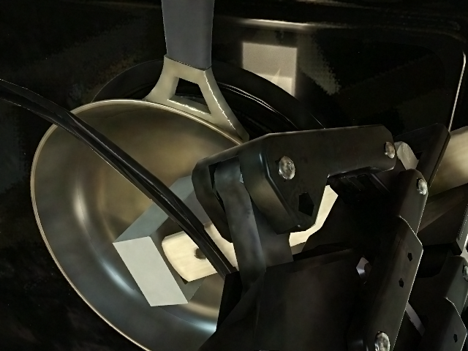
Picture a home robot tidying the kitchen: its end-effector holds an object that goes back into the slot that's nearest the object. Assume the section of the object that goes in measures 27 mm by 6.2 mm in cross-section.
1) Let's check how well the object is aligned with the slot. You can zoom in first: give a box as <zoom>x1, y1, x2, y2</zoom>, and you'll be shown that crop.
<zoom>110, 200, 220, 310</zoom>
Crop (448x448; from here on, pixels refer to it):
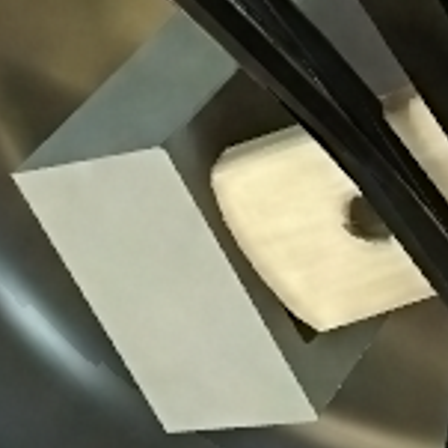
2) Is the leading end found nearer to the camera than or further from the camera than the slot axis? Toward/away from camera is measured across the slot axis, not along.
nearer
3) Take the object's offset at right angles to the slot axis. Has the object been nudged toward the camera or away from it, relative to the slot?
Toward it
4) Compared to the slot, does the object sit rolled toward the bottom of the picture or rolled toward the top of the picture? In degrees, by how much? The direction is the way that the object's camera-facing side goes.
1 deg up
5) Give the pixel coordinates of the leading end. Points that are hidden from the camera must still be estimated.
(253, 247)
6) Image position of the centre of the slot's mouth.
(273, 243)
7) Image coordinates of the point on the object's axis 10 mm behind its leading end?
(310, 226)
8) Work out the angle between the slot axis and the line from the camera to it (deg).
49
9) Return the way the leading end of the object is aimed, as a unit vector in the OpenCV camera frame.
[-0.80, 0.35, 0.48]
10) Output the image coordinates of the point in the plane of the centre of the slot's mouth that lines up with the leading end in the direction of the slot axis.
(250, 248)
